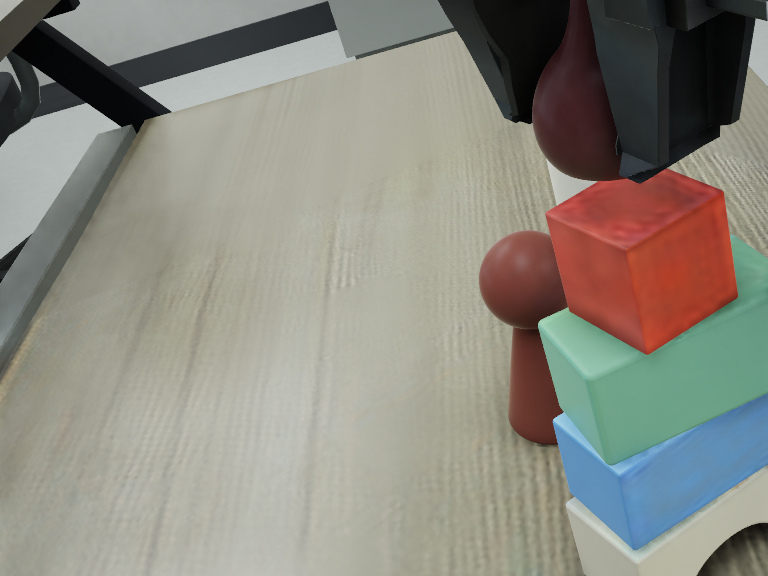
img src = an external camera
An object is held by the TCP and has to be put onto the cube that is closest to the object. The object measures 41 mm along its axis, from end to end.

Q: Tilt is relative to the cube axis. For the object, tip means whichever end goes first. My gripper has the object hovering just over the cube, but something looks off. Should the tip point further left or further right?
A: Further right.
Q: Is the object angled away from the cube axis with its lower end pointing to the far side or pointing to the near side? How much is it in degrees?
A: Far side, 4°
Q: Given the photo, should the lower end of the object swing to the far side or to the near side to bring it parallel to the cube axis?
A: Near side
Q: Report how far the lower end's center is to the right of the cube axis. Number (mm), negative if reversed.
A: -2
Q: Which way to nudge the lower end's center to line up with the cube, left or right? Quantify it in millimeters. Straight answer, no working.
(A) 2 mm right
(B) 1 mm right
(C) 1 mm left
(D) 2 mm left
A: A
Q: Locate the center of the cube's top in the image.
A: [631, 199]
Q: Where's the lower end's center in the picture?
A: [613, 147]
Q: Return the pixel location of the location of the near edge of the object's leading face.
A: [619, 182]
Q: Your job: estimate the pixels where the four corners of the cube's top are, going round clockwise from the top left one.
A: [540, 209], [638, 155], [728, 188], [622, 250]
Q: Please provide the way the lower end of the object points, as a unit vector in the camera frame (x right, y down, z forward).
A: [0.23, 0.78, 0.58]
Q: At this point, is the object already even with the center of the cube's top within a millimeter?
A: No
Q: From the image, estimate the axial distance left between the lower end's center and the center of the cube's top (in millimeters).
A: 15 mm
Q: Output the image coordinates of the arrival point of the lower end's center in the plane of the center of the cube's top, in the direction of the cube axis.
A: [623, 203]
